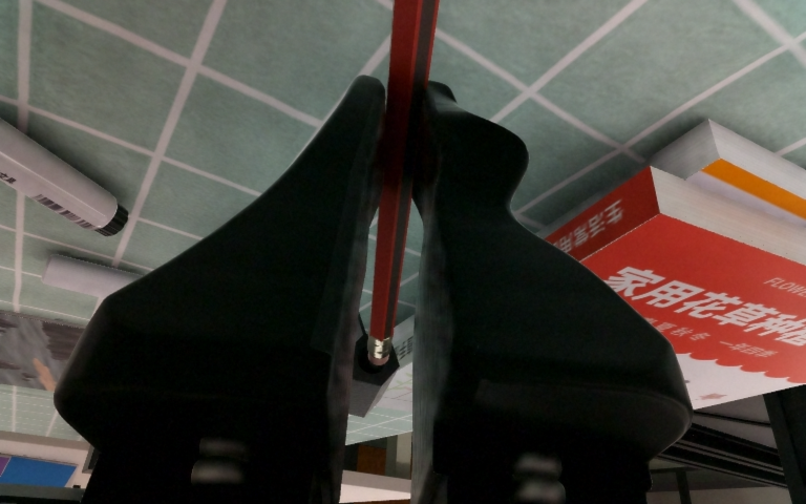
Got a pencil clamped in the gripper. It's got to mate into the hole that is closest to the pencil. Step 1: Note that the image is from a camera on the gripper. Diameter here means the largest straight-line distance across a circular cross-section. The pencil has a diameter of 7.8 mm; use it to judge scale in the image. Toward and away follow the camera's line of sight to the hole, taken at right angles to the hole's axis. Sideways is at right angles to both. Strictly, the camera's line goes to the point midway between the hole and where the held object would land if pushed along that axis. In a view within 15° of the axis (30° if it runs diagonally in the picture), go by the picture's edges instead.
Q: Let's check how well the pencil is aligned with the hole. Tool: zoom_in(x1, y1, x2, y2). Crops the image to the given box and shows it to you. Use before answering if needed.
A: zoom_in(320, 300, 430, 410)
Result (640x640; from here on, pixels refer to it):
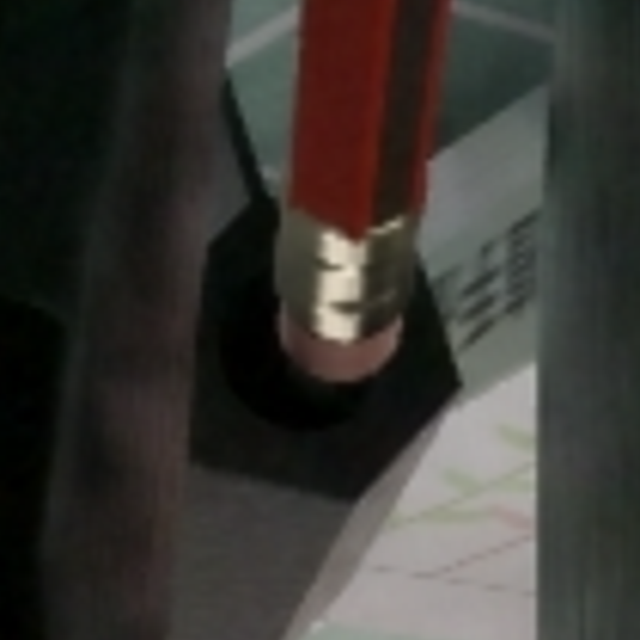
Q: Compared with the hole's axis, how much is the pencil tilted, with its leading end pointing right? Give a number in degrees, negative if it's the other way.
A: 8
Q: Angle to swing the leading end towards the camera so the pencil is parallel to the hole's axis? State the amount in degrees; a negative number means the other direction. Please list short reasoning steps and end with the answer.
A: If it were straight, the pencil would be seen about 19° from end-on
It's seen about 28° from end-on
Its rear end leans 28 - 19 = 9° away from the camera, so its leading end points towards the camera
Answer: -9
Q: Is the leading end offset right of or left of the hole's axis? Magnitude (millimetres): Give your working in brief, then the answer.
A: Leading end at (338, 333), hole at (304, 344)
Gap along the axis ≈ 2.4 mm
Pushed straight in, it lands at (332, 346)
Its miss has a component of 26.2 px right
Scale that way ≈ 17.53 px/mm
Offset = 26.2 / 17.53 = 1.5 mm
Answer: 1.5 mm right
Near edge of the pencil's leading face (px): (315, 384)
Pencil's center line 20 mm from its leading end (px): (357, 147)
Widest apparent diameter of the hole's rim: 178 px
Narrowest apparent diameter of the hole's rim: 167 px
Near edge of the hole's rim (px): (270, 425)
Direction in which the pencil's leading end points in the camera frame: [-0.09, 0.63, 0.77]
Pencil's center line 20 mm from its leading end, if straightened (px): (391, 213)
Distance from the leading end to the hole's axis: 1.6 mm
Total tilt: 11°
